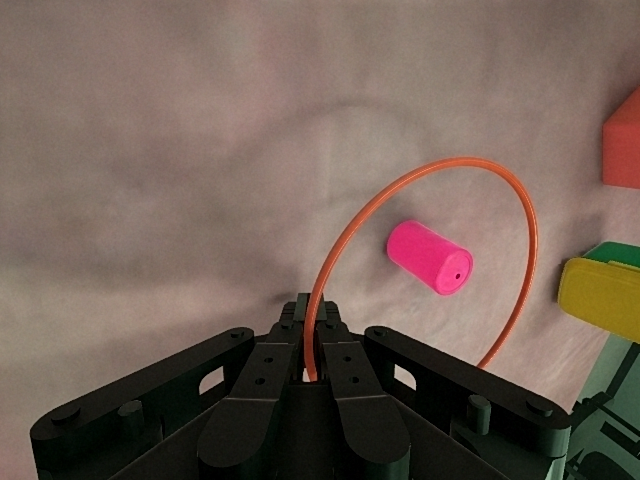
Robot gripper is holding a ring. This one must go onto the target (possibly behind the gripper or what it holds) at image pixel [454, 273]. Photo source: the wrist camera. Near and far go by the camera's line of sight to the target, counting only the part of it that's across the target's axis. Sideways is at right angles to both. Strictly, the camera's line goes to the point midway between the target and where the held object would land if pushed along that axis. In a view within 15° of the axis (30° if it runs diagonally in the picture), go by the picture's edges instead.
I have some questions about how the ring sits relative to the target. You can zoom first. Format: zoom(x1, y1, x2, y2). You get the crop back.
zoom(270, 110, 640, 480)
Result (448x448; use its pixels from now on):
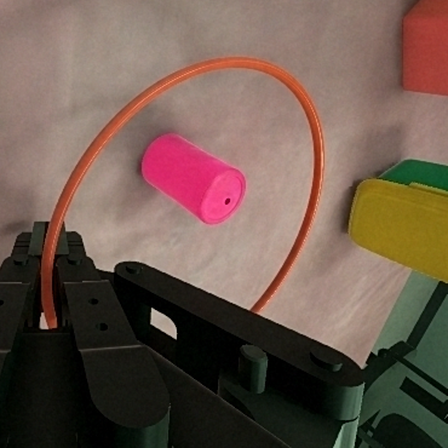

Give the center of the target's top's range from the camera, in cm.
16.5 cm

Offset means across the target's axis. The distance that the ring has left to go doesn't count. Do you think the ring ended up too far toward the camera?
Yes

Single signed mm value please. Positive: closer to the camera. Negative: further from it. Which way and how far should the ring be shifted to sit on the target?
-7.1

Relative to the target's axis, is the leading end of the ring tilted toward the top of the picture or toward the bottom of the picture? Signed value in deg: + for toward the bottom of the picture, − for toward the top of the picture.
+3

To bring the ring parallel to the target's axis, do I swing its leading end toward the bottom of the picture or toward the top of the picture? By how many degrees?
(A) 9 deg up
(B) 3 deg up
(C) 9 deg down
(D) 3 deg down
B

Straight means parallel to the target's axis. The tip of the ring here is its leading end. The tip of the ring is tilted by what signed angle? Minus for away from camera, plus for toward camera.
-2°

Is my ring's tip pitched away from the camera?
Yes.

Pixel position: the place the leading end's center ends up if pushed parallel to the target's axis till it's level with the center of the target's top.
[190, 228]

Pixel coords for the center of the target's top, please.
[223, 198]

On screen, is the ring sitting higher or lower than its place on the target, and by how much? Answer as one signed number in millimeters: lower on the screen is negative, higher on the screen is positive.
-18.9 mm

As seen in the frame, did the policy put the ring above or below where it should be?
Below

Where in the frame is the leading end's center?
[201, 235]
